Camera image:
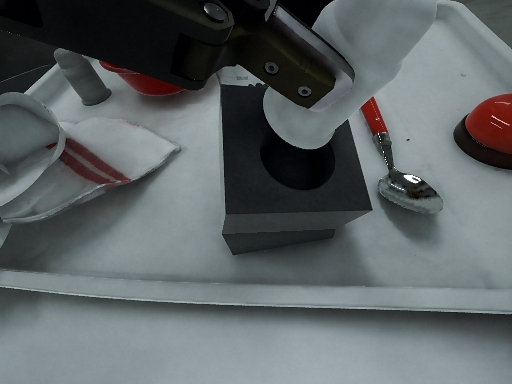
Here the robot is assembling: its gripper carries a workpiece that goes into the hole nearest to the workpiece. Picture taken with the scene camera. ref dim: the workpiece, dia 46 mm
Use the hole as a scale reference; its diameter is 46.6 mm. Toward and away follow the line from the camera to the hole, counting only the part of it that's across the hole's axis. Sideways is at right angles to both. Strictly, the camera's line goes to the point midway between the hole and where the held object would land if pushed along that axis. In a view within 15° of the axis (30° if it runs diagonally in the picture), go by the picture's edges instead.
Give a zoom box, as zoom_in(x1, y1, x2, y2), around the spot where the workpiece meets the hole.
zoom_in(200, 0, 500, 300)
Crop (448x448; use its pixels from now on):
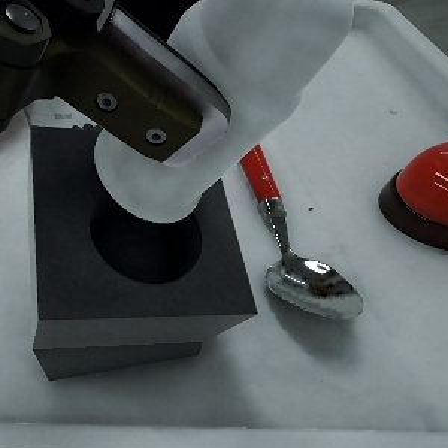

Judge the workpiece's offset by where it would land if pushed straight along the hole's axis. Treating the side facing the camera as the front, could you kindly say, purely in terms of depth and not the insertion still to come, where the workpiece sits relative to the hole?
Behind it

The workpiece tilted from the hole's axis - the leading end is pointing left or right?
Left

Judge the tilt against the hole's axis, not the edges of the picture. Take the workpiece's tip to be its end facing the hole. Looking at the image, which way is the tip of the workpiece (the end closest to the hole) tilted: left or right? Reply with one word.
left
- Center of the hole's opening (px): (146, 229)
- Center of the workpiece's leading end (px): (149, 169)
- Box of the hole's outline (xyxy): [89, 181, 202, 284]
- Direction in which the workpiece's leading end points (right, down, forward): [-0.35, 0.31, 0.88]
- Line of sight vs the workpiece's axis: 48°
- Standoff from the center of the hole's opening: 12.4 mm
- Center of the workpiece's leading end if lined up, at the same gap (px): (158, 212)
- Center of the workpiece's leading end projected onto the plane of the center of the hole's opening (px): (139, 189)
